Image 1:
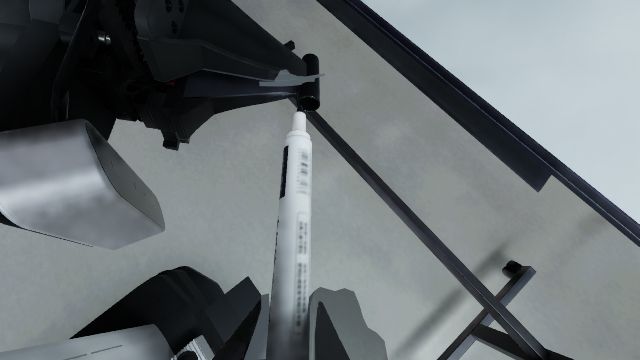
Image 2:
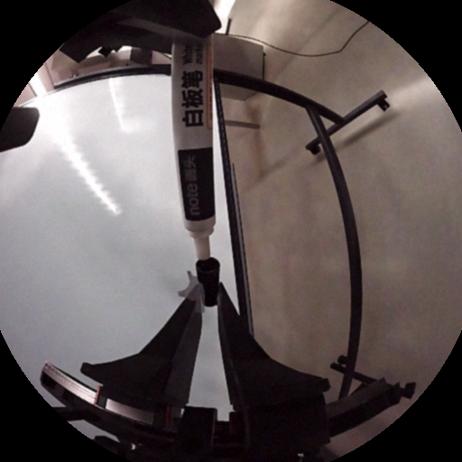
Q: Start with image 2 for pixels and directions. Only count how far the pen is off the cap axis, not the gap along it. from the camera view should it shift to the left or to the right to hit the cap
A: to the right

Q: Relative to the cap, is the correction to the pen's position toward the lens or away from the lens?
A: Away from the lens

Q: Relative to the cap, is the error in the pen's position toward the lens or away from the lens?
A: Toward the lens

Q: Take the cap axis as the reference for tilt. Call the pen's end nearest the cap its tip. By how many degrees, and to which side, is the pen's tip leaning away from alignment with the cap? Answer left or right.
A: 3.2 degrees, right

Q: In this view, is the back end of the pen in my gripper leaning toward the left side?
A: Yes

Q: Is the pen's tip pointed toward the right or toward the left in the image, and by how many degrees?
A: Toward the right, 3.2°
